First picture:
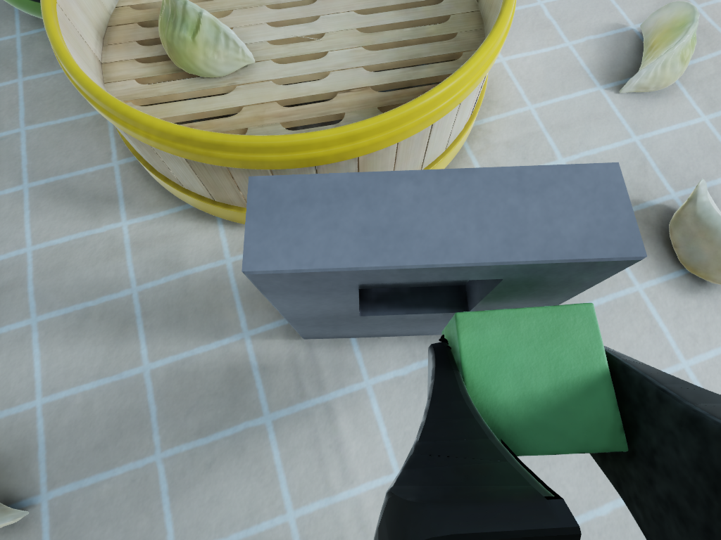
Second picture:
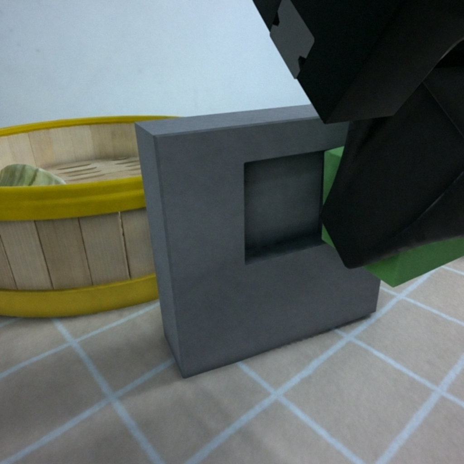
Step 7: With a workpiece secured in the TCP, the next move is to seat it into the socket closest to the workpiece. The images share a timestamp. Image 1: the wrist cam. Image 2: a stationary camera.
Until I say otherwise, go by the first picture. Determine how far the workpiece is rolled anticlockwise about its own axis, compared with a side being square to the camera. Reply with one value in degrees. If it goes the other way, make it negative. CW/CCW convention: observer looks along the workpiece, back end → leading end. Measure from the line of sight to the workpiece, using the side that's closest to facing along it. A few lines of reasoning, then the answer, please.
Across its leading end, its midline runs from (446, 322) to (567, 314)
Square to the camera, that would run from (446, 324) to (571, 311)
So it's rolled about 15° clockwise
So: -15
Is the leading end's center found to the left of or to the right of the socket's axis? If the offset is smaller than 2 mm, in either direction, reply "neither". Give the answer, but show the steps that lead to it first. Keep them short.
Leading end at (506, 318), socket at (421, 300)
Gap along the axis ≈ 8.2 mm
Pushed straight in, it lands at (501, 291)
Its miss has a component of 81.1 px to the right
Scale that way ≈ 3.34 px/mm
Offset = 81.1 / 3.34 = 24.3 mm
So: right
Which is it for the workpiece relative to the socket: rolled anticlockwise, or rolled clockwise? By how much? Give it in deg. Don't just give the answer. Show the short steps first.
Across its leading end, its midline runs from (446, 322) to (567, 314)
Matched to the socket, that would run from (447, 321) to (565, 315)
So it's rolled about 5° anticlockwise
So: anticlockwise, 5°
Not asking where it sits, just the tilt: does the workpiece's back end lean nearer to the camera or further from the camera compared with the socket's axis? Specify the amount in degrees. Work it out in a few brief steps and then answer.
If it were straight, the workpiece would be seen about 79° from end-on
It's seen about 81° from end-on
Its back end leans 81 - 79 = 2° further from the camera, so its leading end points nearer to the camera
So: further, 2°
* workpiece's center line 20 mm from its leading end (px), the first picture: (518, 389)
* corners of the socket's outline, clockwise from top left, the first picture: (357, 284), (504, 278), (468, 312), (359, 316)
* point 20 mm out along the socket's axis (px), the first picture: (426, 365)
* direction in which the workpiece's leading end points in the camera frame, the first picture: [-0.05, -0.95, 0.30]
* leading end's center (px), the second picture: (361, 185)
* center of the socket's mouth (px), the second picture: (292, 206)
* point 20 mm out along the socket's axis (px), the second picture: (327, 227)
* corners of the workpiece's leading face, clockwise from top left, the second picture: (322, 151), (402, 129), (392, 213), (321, 239)
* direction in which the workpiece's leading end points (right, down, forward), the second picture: [-0.43, -0.41, 0.80]
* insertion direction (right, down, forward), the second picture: [-0.41, -0.38, 0.83]
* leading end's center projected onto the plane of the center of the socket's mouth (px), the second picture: (346, 179)
